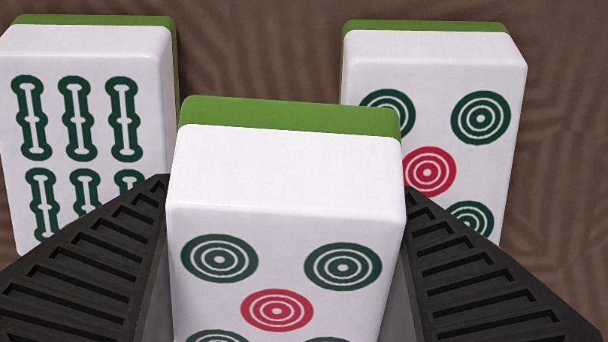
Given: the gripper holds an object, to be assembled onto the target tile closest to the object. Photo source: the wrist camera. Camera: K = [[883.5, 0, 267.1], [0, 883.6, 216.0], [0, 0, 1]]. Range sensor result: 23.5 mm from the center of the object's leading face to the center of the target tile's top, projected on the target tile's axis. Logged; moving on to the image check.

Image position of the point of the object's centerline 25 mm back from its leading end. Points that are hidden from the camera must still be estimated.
[277, 311]
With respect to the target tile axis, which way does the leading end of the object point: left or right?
Right
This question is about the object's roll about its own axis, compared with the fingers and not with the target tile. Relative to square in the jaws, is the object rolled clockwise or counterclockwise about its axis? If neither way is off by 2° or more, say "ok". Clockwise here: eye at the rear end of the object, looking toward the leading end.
ok
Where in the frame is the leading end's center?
[282, 200]
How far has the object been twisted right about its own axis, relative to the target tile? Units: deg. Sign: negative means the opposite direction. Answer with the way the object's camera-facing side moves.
3.0
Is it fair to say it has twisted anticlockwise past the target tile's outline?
No
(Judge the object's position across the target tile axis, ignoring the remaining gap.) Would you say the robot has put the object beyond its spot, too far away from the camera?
No
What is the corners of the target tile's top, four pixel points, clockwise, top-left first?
[347, 57], [531, 60], [496, 272], [336, 268]
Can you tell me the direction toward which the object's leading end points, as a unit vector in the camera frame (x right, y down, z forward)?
[0.05, -0.74, 0.67]
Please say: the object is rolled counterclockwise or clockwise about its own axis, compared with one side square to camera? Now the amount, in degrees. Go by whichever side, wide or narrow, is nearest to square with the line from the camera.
Clockwise, 1.3°
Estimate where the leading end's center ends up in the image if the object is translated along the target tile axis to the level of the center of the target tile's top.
[285, 144]
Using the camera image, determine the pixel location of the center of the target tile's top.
[426, 172]
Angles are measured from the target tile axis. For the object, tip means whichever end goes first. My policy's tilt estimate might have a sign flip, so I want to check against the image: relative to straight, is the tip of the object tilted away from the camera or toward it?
The tip is tilted toward the camera.
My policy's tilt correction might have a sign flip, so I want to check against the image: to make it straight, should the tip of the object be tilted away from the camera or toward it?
The tip should be tilted away from the camera.
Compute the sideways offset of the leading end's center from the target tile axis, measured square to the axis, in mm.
30 mm
